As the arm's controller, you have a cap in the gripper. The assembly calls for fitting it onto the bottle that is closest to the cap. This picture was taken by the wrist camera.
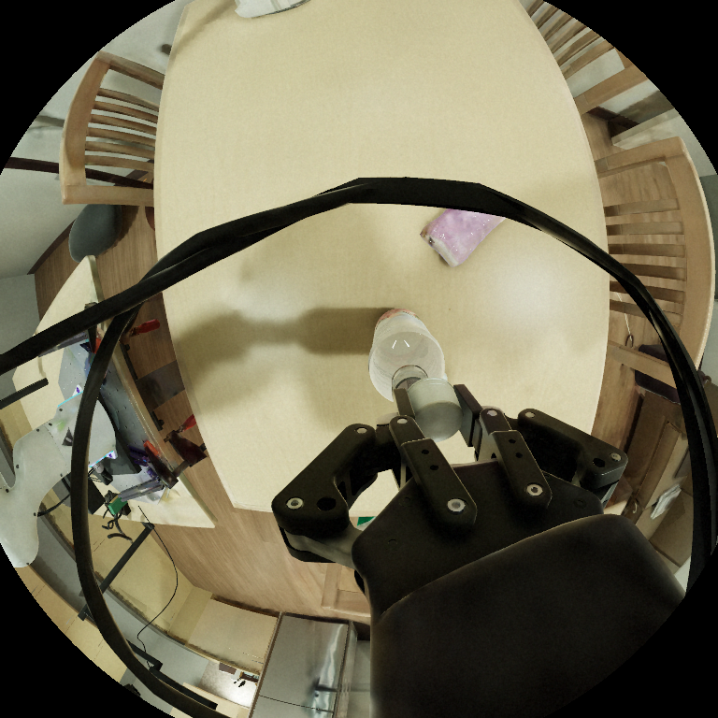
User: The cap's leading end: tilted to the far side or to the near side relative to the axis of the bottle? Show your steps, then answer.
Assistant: If it were straight, the cap would be seen about 27° from end-on
It's seen about 39° from end-on
Its back end leans 39 - 27 = 12° to the far side, so its leading end points to the near side
=> Near side

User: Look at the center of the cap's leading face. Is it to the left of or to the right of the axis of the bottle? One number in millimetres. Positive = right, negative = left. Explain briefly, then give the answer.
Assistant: Leading end at [429, 398], bottle at [412, 394]
Gap along the axis ≈ 9.8 mm
Pushed straight on, it lands at [427, 392]
Its miss has a component of 14.8 px right
Scale that way ≈ 1.55 px/mm
Offset = 14.8 / 1.55 = 9.5 mm
=> +9.5

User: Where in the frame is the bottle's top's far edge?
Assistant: [417, 411]

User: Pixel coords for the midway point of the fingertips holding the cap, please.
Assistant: [428, 400]

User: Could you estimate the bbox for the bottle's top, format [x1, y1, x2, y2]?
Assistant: [393, 376, 431, 411]

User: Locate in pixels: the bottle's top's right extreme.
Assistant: [431, 389]

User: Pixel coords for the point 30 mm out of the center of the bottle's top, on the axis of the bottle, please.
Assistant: [416, 417]
